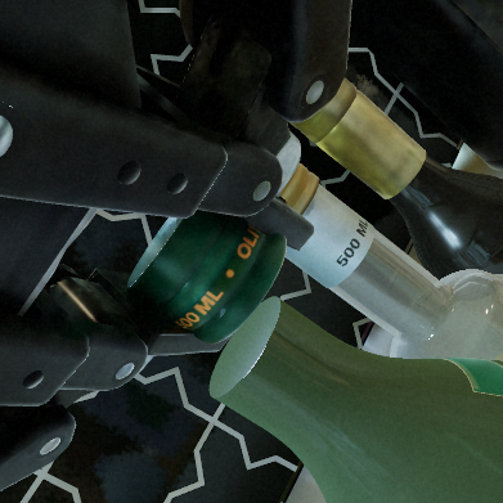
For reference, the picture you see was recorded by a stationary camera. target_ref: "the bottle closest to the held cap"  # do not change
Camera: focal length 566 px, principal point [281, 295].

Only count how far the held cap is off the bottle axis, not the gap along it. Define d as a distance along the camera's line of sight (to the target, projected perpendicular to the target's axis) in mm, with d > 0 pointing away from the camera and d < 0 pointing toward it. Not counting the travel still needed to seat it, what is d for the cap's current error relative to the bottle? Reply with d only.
12
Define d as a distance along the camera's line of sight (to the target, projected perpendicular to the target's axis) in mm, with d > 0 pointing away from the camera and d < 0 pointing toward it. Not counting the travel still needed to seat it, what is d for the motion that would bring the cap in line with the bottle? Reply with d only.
-12
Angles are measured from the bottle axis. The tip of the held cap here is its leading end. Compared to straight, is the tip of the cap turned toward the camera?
No
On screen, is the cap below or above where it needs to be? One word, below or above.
above
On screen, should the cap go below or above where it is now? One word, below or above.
below
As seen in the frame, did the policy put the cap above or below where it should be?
Above
